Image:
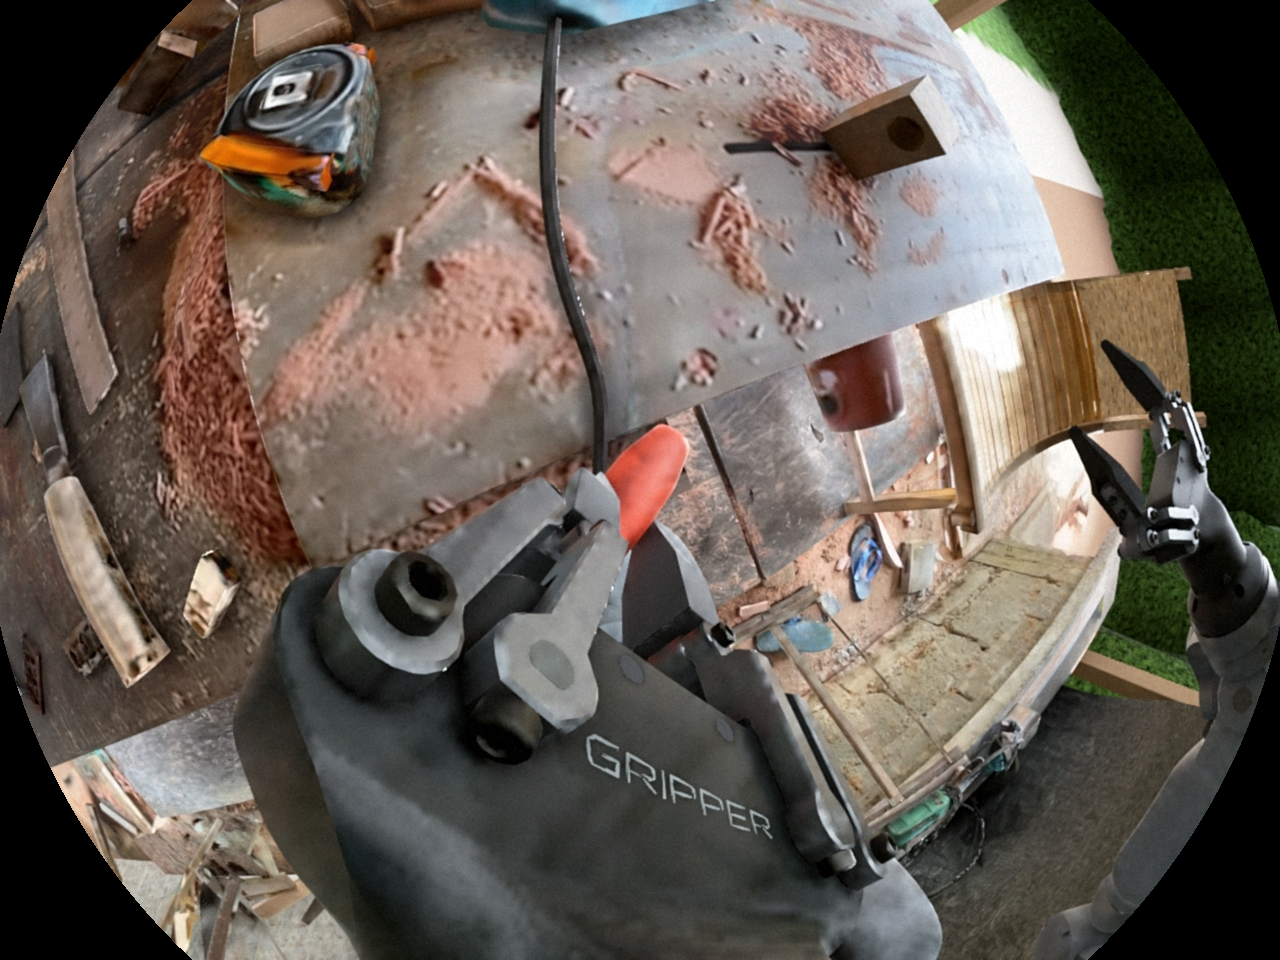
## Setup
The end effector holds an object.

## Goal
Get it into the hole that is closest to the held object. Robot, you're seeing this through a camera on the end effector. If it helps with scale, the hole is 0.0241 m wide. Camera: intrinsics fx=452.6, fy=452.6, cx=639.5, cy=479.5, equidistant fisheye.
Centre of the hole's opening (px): (905, 134)
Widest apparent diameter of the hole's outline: 42 px
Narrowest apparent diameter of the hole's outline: 31 px
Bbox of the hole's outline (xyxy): [886, 116, 925, 151]
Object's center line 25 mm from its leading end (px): (630, 493)
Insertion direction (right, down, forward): [0.61, -0.79, 0.09]
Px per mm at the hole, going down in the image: 1.3
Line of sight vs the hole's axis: 30°
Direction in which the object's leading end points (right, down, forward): [0.57, -0.75, 0.35]
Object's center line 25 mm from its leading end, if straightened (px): (628, 496)
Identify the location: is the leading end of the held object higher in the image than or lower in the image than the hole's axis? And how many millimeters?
Lower, 0.6 mm
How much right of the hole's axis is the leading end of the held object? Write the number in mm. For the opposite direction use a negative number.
-0.1
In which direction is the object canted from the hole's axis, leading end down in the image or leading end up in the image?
Down
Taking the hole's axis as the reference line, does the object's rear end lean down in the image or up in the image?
Up
